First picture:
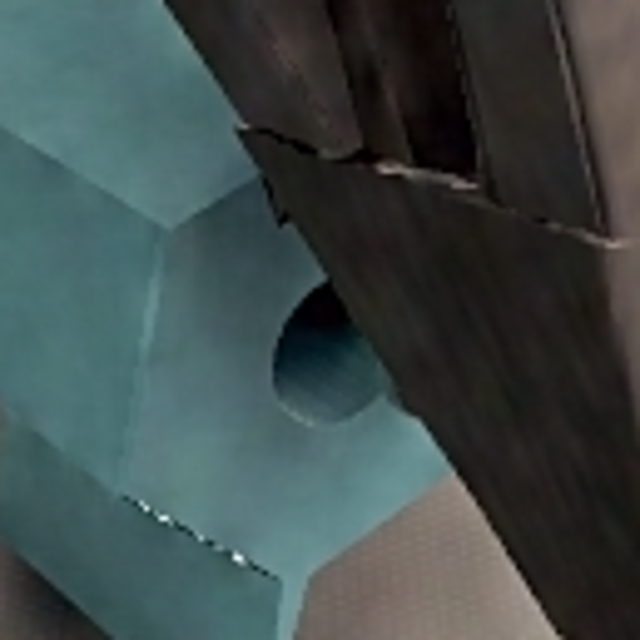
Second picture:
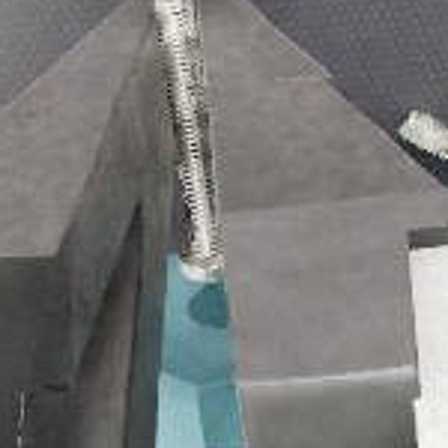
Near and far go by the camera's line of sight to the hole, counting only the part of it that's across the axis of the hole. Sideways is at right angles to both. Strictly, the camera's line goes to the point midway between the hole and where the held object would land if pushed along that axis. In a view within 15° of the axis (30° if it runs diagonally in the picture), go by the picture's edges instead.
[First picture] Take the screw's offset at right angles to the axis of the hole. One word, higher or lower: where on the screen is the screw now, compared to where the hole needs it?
higher
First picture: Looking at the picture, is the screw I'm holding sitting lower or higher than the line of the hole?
higher
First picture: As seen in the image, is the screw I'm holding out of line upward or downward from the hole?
upward
